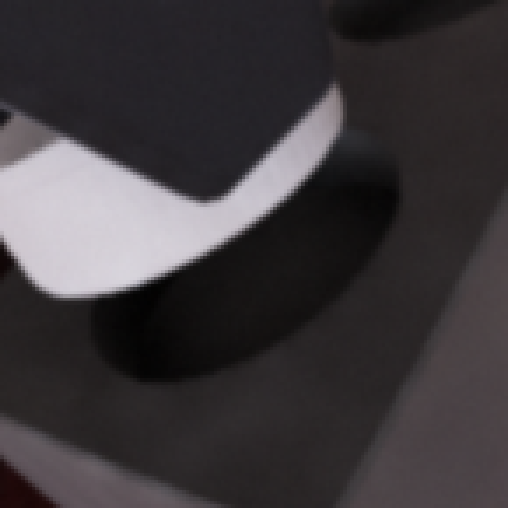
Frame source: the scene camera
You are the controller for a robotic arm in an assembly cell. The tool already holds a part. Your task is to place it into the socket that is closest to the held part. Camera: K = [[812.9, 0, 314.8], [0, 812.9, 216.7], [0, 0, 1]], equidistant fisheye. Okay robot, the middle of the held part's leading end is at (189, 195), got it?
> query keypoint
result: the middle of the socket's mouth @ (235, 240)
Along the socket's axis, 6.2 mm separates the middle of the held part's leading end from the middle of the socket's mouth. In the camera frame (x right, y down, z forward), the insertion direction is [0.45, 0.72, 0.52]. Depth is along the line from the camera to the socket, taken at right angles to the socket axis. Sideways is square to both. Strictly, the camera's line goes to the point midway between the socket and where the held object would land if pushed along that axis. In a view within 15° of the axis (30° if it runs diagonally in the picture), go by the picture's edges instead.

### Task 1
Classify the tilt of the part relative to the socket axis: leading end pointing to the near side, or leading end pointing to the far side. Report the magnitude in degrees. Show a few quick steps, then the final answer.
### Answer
Leading end at (189, 195)
10 mm back along its center line: (137, 105)
If it were straight, that would be at (132, 112)
The difference has a component of 4.7 px to the far side
At about 3.44 px/mm, that's 4.7 / 3.44 = 1.4 mm
Its rear end leans asin(1.4 / 10) = 8° that way, so its leading end points to the near side
So: near side, 8 degrees

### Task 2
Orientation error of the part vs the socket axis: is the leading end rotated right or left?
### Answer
left

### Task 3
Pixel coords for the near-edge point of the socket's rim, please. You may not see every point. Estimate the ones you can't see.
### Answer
(300, 328)

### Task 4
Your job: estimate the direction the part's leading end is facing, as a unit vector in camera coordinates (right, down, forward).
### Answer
[0.43, 0.81, 0.39]

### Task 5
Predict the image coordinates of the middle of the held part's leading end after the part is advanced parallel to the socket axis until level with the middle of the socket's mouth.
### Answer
(223, 241)
